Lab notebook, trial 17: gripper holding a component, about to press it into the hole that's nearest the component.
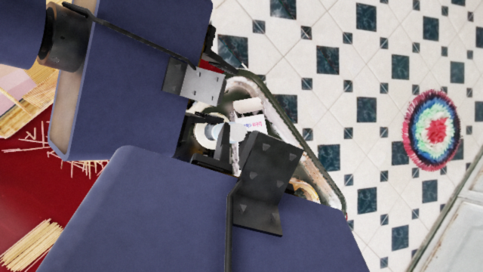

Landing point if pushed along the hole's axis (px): (217, 132)
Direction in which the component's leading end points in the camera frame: [-0.29, -0.01, 0.96]
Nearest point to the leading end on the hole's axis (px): (216, 130)
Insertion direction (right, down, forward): [-0.29, -0.02, 0.96]
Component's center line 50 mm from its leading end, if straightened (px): (228, 132)
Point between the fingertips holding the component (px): (235, 133)
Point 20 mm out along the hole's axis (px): (217, 130)
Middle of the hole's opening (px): (214, 130)
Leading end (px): (219, 132)

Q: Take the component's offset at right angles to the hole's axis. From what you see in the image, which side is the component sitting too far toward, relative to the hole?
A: The right

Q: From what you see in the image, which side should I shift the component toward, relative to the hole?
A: The left
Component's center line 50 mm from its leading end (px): (228, 132)

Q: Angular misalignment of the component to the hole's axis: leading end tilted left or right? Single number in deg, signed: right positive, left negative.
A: 0
